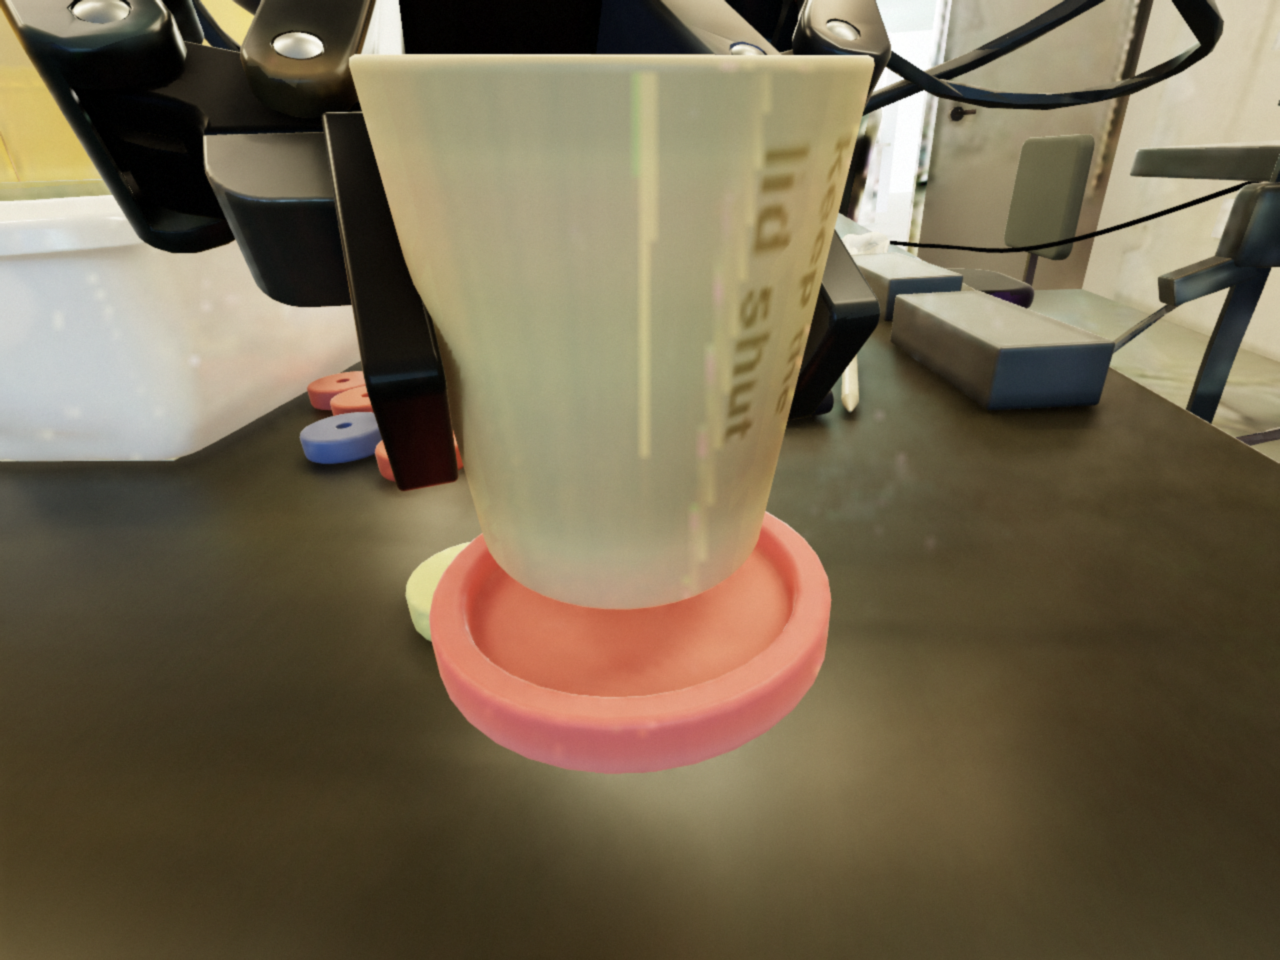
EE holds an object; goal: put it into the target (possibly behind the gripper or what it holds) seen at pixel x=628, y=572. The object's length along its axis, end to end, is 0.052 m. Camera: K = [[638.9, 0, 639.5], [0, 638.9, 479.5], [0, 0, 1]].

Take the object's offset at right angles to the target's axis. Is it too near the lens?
No
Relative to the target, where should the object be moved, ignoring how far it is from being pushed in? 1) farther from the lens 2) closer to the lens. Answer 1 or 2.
2
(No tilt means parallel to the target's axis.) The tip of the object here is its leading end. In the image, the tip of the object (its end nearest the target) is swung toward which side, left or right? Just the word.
left
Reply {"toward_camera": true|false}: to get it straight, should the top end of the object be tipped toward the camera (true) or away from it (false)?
{"toward_camera": false}
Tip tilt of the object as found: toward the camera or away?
As found, the tip is tilted 7° away from the camera.
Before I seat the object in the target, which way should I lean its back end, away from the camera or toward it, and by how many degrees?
Away from the camera, by 7 degrees.
